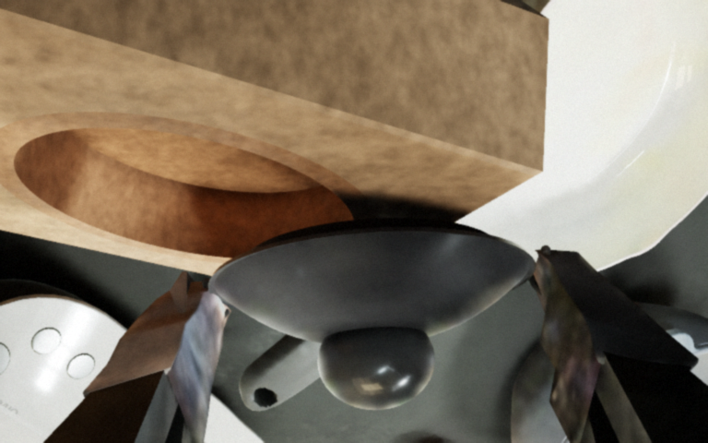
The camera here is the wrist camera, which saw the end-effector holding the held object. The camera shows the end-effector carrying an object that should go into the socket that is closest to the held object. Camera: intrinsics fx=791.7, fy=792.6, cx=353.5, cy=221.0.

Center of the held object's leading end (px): (370, 262)
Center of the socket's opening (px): (189, 205)
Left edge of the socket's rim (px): (19, 178)
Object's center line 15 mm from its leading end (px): (375, 342)
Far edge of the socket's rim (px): (197, 254)
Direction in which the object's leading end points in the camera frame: [-0.06, -0.94, 0.34]
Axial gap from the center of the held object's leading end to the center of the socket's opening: 5.7 mm
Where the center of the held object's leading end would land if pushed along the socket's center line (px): (373, 233)
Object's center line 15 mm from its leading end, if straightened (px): (361, 341)
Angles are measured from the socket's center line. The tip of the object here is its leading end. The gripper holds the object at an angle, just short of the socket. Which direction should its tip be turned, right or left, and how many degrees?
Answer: Right, 10 degrees
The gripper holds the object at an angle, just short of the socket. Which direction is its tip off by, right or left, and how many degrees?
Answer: Left, 10 degrees
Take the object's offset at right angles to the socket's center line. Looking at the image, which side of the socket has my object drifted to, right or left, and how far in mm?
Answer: Right, 34.6 mm
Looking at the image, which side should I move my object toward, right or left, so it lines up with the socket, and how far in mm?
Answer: Left, 34.6 mm
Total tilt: 10°
